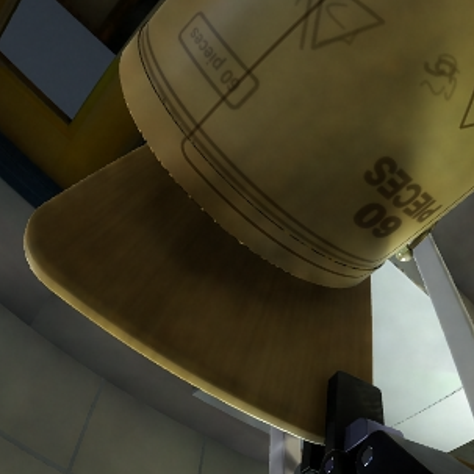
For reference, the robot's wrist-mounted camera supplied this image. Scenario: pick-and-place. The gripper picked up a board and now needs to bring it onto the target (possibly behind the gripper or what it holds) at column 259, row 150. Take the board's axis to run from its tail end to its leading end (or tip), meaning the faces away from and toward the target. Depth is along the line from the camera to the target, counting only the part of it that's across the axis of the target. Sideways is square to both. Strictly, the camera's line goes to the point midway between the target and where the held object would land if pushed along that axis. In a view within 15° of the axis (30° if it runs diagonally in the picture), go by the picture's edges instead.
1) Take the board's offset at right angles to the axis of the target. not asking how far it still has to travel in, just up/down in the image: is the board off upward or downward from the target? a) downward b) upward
a
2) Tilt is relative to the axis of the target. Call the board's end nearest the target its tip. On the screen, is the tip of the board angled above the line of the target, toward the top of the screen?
Yes
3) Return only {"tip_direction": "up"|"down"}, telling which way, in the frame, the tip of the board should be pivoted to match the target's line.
{"tip_direction": "down"}
